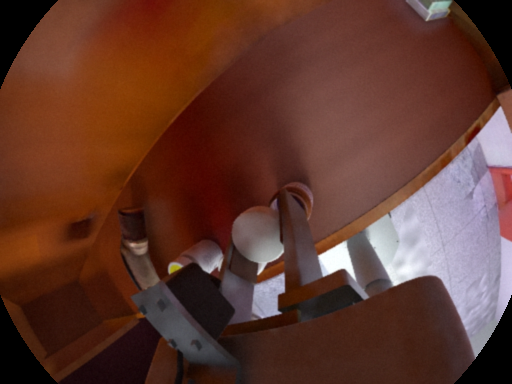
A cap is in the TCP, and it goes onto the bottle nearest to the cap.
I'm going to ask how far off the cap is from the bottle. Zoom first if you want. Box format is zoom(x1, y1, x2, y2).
zoom(200, 150, 330, 280)
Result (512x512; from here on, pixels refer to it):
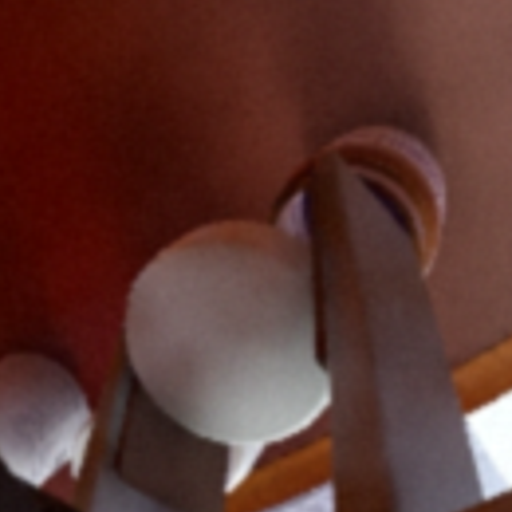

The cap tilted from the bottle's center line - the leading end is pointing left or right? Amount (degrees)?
right, 2.0°

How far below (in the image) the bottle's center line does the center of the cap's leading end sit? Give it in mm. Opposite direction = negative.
8

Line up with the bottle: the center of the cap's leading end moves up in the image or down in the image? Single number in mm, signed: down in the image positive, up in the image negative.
-8

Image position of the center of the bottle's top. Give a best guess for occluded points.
(341, 251)

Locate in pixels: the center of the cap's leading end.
(246, 323)

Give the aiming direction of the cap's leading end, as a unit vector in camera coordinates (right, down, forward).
[0.35, -0.19, 0.92]

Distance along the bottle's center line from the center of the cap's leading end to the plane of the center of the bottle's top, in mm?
Can't tell exactly at this size: about 18 to 33 mm. A closer look would help.

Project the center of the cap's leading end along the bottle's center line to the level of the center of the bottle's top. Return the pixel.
(279, 285)

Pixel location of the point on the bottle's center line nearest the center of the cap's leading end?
(318, 286)

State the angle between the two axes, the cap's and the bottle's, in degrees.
3.5°
